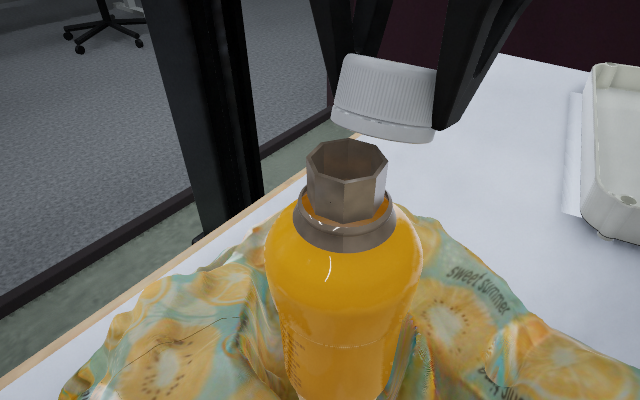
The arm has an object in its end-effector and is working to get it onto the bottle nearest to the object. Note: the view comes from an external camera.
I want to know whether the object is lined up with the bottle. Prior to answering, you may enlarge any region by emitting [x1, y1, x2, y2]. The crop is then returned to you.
[220, 10, 470, 260]
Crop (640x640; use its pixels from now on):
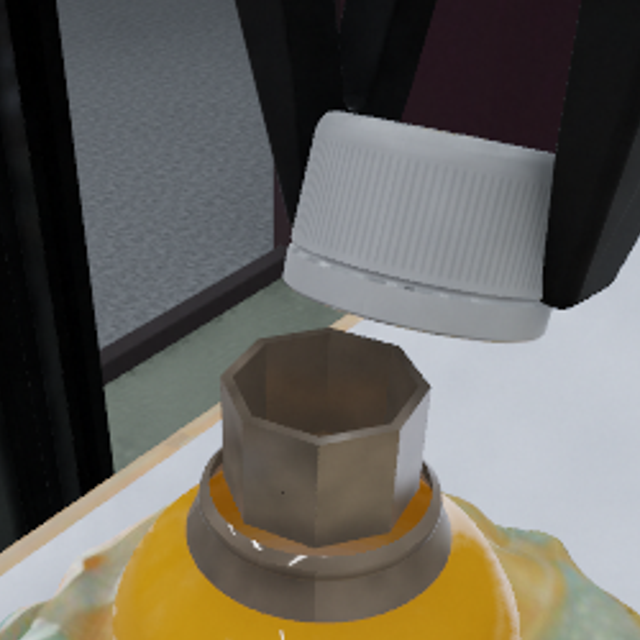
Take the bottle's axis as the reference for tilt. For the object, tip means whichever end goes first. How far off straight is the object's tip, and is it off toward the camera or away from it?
19°, toward the camera
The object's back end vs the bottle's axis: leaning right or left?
Right
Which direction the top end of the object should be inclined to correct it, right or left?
It should be inclined to the left.
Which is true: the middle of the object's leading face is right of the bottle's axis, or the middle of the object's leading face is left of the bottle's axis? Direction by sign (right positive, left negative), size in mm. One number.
9.7
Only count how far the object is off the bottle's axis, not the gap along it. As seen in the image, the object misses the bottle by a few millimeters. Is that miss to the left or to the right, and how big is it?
To the right, 9.7 mm
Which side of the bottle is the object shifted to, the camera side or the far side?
The far side, 2.5 mm.
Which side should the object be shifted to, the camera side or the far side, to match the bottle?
The camera side, 2.5 mm.
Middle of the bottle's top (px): (325, 381)
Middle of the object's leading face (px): (412, 304)
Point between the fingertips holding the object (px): (443, 261)
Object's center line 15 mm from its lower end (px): (443, 174)
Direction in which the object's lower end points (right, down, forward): [-0.18, 0.91, 0.37]
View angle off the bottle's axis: 56 degrees
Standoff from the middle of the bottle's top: 9.8 mm
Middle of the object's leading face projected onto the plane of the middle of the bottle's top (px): (404, 374)
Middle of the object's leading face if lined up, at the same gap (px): (328, 310)
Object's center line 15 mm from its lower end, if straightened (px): (424, 182)
